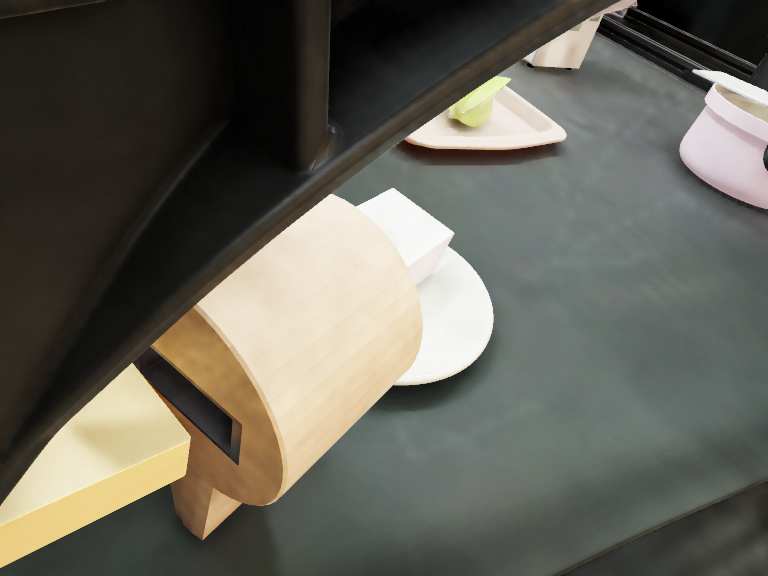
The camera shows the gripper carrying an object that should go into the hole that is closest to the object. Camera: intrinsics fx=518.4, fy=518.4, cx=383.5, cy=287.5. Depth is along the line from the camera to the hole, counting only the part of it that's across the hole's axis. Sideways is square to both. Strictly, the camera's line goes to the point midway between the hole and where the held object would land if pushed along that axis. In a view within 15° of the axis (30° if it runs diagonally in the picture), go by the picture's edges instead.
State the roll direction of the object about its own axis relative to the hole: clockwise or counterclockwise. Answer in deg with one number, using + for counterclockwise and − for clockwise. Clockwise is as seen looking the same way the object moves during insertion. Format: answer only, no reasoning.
+5

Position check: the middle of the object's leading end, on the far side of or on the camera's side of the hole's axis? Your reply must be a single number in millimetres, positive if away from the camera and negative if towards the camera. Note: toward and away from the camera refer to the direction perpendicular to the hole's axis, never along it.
+4

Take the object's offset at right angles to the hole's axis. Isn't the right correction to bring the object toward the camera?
Yes
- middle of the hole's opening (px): [182, 394]
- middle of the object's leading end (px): [157, 414]
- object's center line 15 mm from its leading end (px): [71, 447]
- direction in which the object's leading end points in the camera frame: [0.66, -0.20, 0.73]
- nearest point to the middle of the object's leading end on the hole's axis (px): [162, 407]
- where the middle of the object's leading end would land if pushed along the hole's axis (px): [177, 400]
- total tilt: 14°
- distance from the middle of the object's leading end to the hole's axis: 4 mm
